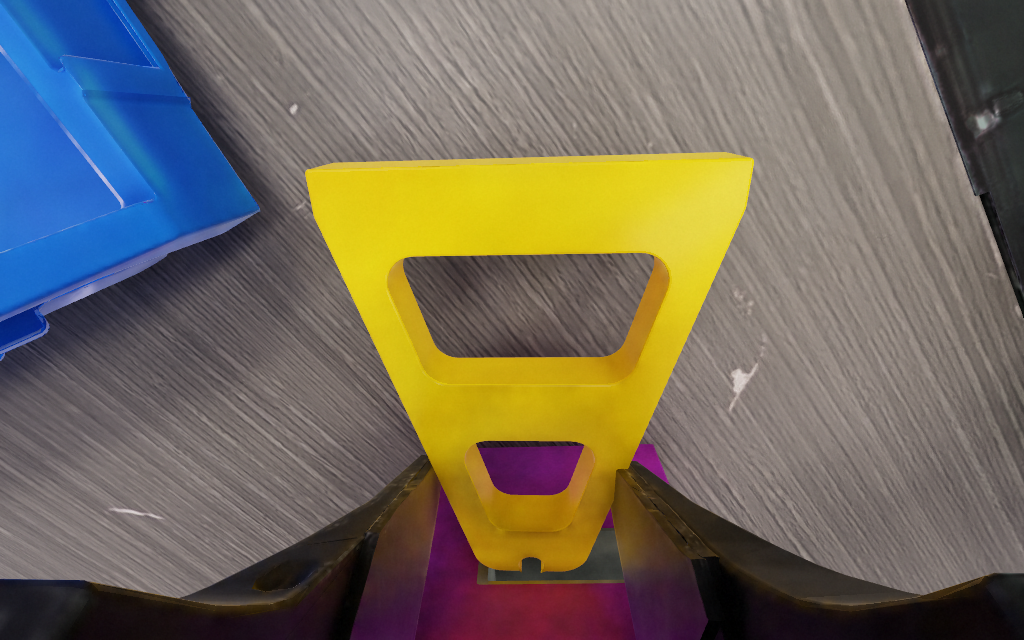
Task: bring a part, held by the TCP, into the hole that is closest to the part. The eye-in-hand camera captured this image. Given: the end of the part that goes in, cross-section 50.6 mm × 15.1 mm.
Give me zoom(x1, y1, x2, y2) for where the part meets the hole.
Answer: zoom(280, 50, 870, 640)
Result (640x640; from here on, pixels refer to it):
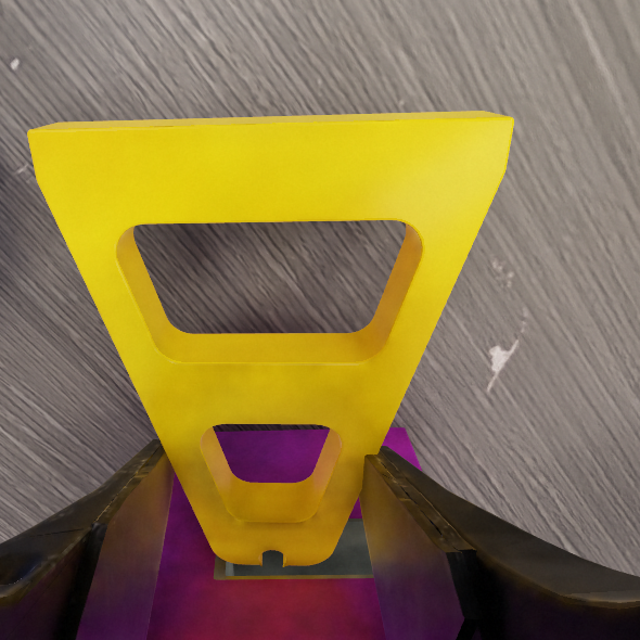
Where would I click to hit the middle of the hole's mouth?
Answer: (315,547)
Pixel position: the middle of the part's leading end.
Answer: (272,545)
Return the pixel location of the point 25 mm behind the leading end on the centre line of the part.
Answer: (271,483)
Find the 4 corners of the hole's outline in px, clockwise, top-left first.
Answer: (229,523), (396,520), (412,574), (225,576)
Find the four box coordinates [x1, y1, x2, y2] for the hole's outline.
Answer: [225, 520, 412, 576]
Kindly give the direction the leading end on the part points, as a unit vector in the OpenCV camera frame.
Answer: [0.03, 0.91, 0.41]
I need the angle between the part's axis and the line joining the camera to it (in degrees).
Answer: 39
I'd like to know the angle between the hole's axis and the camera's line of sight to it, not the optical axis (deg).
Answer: 40
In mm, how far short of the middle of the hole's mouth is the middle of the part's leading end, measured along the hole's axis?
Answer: 1.8 mm
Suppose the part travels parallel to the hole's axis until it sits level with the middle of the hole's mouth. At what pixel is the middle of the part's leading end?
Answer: (272,549)
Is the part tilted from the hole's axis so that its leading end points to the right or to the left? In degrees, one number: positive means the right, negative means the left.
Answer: -1
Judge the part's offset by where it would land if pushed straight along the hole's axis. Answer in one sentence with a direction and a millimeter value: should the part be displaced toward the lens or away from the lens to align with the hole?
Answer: It should be displaced 1.1 mm away from the lens.
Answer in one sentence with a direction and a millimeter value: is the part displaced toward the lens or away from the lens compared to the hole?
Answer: It is displaced 1.1 mm toward the lens.
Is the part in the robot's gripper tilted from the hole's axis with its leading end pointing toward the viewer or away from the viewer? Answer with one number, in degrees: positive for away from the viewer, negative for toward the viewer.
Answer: 1
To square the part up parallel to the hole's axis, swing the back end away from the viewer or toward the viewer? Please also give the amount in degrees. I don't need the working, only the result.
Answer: 1° away
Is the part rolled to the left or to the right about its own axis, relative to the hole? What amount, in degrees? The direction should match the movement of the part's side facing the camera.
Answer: 1° left
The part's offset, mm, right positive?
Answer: -13.0 mm
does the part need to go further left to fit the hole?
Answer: no
